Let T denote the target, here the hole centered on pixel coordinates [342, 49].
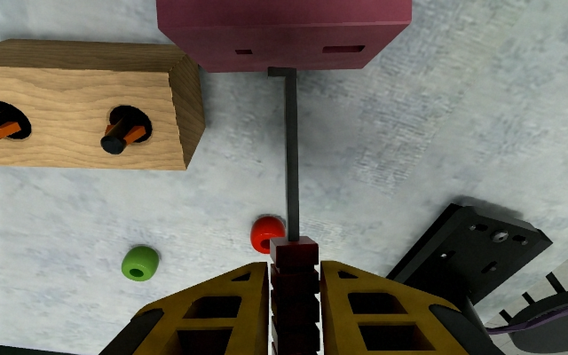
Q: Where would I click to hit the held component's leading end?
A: (281, 68)

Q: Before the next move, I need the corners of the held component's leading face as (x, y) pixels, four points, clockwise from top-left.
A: (267, 66), (296, 67), (294, 71), (266, 69)

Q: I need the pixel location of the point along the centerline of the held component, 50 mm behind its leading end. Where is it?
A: (284, 240)

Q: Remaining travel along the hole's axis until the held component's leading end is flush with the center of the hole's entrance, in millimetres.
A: 6.3 mm

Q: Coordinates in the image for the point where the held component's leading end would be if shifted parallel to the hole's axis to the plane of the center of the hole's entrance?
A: (280, 46)

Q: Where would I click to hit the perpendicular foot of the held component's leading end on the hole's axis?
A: (342, 70)

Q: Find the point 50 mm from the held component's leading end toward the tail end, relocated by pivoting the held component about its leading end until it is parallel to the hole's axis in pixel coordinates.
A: (285, 235)

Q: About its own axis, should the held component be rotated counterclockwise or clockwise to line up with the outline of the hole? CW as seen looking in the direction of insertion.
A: counterclockwise

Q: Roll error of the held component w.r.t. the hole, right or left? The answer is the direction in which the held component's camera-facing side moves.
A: right

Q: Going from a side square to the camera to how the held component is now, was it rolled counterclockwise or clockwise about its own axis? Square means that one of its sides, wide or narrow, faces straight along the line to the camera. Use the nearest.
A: clockwise

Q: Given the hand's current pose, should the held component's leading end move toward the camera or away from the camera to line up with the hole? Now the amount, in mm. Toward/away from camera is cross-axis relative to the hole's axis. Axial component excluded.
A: away, 6.4 mm

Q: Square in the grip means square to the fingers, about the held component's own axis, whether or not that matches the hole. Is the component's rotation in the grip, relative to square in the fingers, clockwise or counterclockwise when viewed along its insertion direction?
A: Clockwise

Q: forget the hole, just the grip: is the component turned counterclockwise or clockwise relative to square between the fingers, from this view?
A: clockwise

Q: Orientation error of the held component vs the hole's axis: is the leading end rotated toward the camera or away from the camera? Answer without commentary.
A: away
